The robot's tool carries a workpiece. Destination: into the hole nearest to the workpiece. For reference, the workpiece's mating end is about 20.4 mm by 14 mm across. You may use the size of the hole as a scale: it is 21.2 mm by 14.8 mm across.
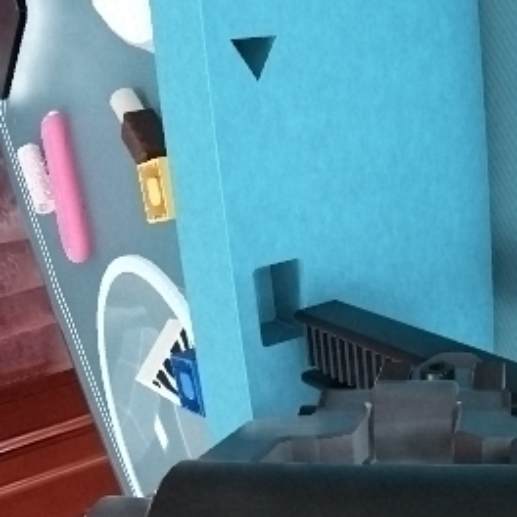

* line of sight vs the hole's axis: 33°
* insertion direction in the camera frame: [-0.56, -0.26, 0.79]
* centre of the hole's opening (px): (282, 302)

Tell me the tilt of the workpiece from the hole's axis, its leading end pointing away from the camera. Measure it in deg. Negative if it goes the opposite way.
-1
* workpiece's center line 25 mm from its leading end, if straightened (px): (373, 364)

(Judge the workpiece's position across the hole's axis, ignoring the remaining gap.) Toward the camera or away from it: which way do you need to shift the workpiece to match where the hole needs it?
Toward

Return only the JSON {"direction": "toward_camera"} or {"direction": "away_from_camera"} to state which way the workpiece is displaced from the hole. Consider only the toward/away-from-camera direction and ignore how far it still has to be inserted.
{"direction": "away_from_camera"}
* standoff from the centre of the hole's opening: 1.7 mm
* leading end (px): (317, 340)

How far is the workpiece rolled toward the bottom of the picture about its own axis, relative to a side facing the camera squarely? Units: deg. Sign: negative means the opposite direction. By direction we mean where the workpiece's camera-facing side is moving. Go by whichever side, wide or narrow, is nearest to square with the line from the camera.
34
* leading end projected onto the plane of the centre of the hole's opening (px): (314, 338)
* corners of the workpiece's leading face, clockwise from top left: (291, 310), (336, 297), (342, 368), (299, 382)
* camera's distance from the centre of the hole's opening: 20.8 cm
